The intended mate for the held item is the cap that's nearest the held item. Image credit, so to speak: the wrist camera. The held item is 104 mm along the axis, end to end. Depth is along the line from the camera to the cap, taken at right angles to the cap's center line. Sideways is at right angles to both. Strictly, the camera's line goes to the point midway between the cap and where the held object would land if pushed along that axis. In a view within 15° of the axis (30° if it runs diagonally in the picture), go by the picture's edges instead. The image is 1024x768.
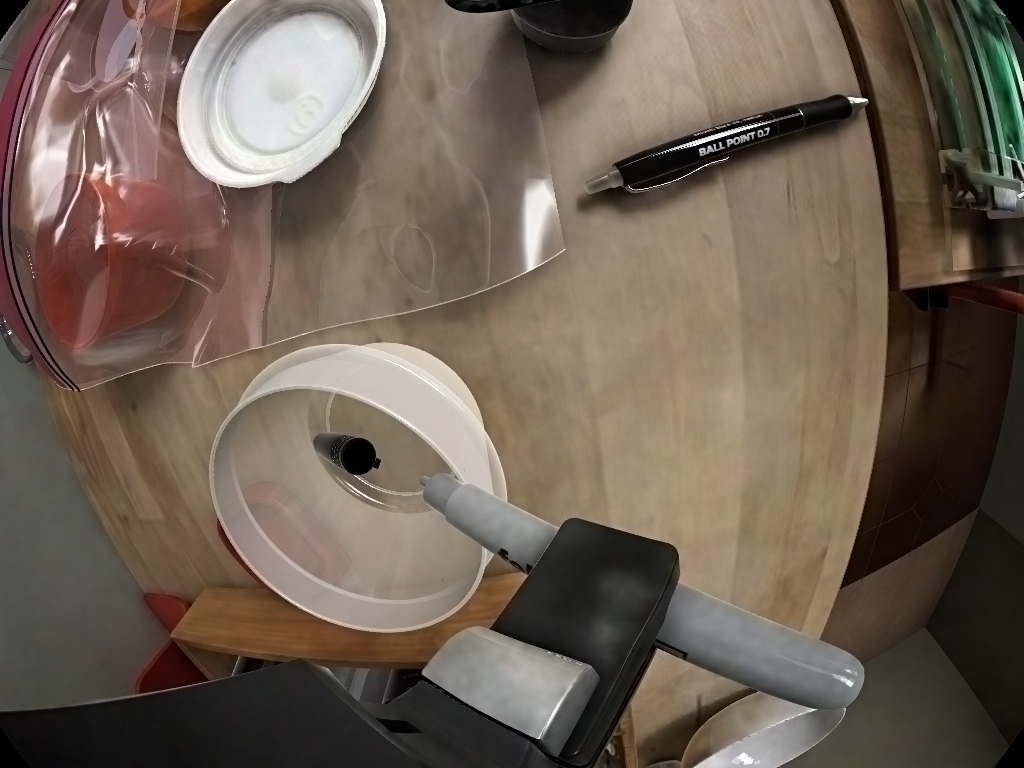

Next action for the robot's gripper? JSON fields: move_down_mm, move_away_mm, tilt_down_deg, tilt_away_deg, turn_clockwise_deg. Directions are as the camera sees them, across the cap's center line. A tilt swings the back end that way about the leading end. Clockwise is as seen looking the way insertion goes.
{"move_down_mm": -0.2, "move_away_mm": -5.1, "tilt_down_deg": -9, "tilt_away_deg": -12, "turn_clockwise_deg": 0}
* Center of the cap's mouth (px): (359, 456)
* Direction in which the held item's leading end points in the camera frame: [-0.72, -0.20, 0.67]
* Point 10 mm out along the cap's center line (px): (369, 460)
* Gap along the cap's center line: 0.0351 m
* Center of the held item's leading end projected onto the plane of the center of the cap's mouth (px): (372, 462)
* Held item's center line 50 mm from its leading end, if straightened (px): (565, 523)
